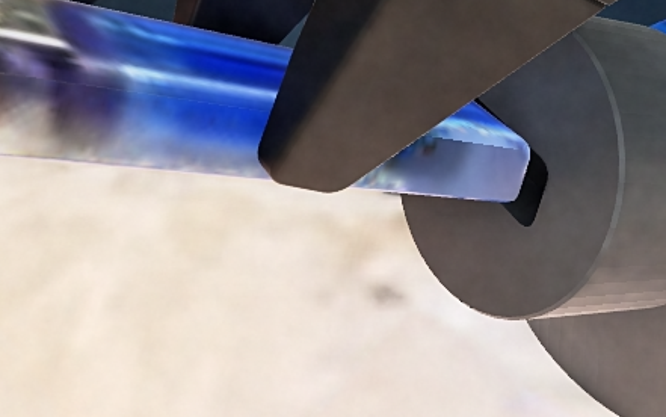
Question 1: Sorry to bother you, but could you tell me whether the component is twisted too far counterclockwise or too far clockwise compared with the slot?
Counterclockwise

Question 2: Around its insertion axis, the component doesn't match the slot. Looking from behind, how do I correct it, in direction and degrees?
Clockwise by 4°

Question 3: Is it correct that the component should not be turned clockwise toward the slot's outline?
No

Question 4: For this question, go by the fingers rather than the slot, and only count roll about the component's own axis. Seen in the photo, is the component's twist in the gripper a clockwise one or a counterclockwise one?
It's a counterclockwise twist.

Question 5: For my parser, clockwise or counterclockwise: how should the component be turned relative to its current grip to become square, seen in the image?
clockwise

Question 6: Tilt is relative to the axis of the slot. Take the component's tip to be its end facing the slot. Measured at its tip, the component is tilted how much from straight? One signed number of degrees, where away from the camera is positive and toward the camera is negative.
+4°

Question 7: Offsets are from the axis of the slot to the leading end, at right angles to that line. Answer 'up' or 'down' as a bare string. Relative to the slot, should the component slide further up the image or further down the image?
down

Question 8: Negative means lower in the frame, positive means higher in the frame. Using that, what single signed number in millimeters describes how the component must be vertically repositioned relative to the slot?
-2.0 mm

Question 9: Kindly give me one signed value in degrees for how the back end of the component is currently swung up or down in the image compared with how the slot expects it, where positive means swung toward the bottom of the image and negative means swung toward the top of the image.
-3°
